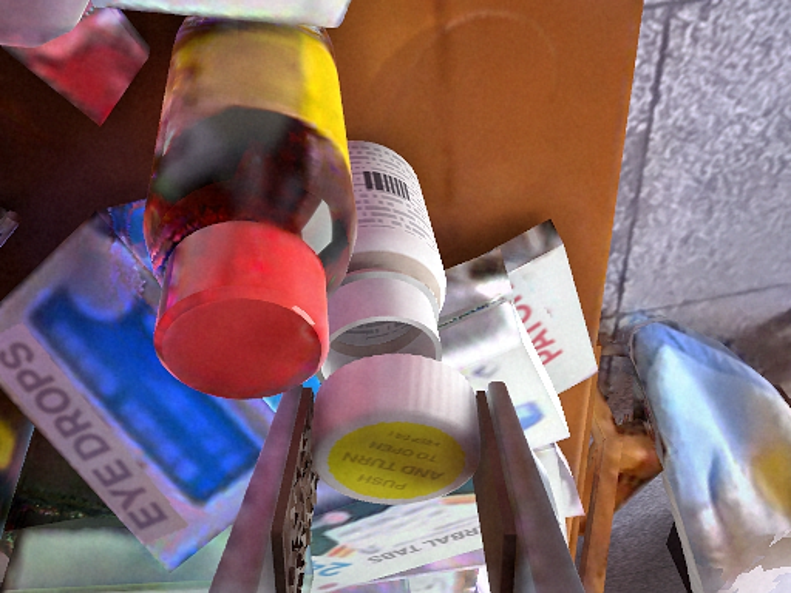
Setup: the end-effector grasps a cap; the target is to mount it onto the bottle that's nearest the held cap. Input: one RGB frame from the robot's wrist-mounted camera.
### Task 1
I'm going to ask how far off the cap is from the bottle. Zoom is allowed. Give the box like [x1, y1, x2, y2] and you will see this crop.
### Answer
[210, 283, 520, 593]
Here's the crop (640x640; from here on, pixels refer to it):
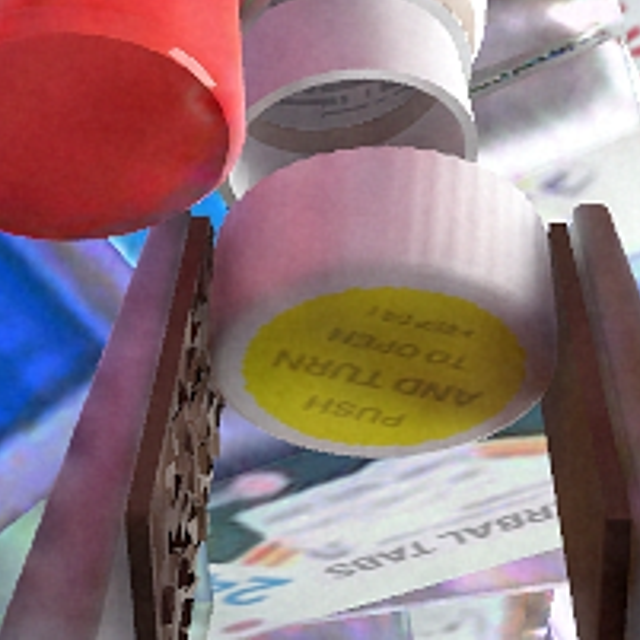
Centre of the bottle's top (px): x=348, y=162
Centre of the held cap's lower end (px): x=382, y=257
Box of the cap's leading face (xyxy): [214, 145, 548, 352]
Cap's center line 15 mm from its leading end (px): x=383, y=371
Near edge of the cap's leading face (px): x=364, y=146
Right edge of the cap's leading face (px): x=549, y=245
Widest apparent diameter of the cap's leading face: 334 px
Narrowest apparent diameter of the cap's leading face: 205 px
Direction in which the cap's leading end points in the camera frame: [-0.01, -0.69, 0.72]
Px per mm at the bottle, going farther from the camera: 5.6
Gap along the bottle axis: 12.3 mm
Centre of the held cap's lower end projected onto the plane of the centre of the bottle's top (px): x=367, y=174
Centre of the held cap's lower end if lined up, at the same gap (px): x=362, y=246
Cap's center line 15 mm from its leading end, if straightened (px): x=402, y=370
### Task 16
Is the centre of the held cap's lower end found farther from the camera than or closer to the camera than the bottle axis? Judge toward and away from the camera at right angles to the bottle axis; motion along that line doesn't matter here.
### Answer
Farther
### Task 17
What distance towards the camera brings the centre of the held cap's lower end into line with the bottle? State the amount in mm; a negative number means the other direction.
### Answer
2.6
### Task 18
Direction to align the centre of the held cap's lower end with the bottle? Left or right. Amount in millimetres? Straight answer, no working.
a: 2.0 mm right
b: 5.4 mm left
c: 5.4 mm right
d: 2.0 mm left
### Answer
d
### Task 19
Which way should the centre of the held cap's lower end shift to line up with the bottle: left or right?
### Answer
Left
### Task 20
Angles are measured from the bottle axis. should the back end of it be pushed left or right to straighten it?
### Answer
right
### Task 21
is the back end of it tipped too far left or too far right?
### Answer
left
